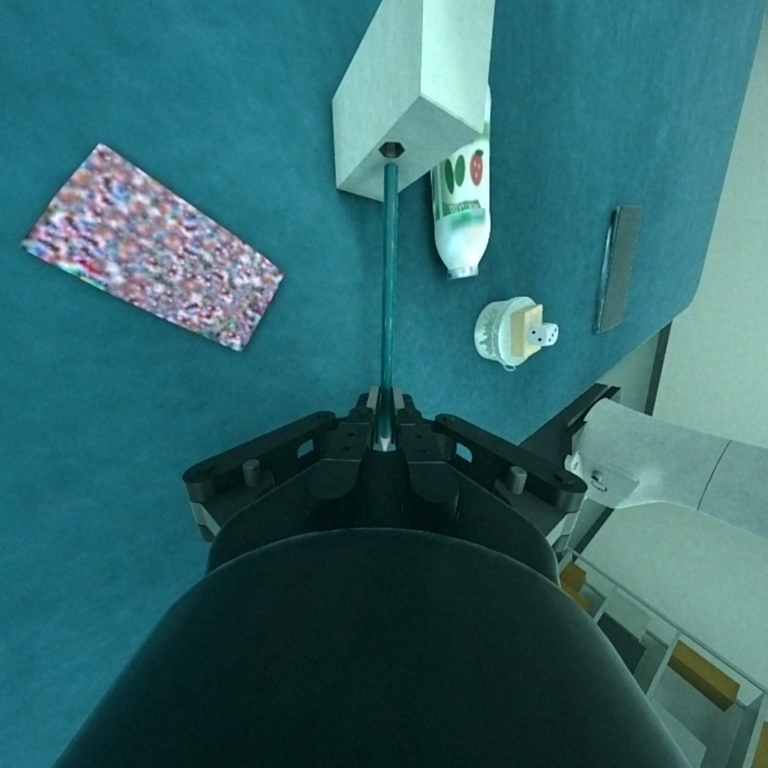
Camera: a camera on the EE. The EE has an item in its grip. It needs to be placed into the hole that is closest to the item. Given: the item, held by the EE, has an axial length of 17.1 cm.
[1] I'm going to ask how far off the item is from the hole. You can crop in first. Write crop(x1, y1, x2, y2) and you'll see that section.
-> crop(340, 130, 450, 240)
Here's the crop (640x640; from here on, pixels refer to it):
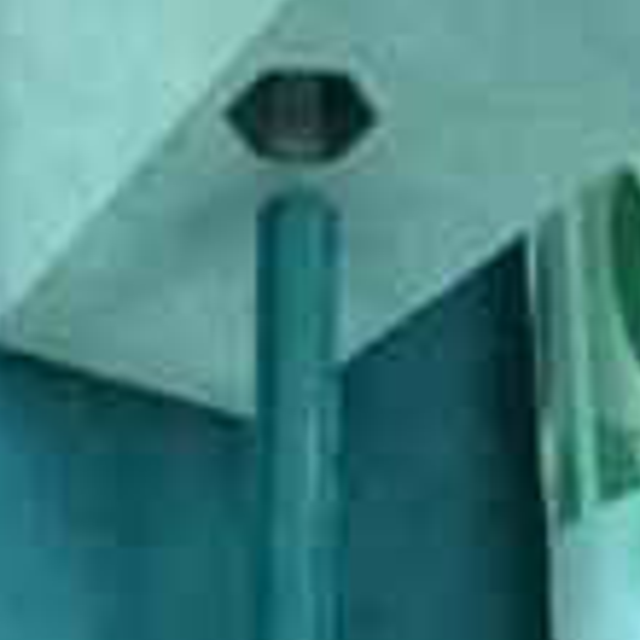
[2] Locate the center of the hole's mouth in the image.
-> (302, 117)
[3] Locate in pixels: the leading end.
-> (299, 207)
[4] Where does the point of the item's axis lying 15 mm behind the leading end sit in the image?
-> (294, 412)
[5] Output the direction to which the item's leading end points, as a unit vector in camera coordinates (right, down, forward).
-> [0.02, -0.95, -0.31]
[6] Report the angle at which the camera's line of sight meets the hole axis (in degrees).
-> 61.5
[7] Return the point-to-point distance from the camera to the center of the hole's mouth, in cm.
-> 16.0 cm
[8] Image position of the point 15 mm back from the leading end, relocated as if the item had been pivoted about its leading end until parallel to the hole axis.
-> (298, 409)
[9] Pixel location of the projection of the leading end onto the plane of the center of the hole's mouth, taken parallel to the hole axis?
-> (299, 159)
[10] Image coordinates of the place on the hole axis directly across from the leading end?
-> (301, 167)
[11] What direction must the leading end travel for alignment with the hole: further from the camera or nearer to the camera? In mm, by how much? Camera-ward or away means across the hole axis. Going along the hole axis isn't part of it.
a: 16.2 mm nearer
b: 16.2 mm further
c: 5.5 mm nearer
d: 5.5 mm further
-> c
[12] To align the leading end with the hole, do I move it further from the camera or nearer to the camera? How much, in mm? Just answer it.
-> 5.5 mm nearer
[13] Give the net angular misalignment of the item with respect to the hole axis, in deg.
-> 2.5
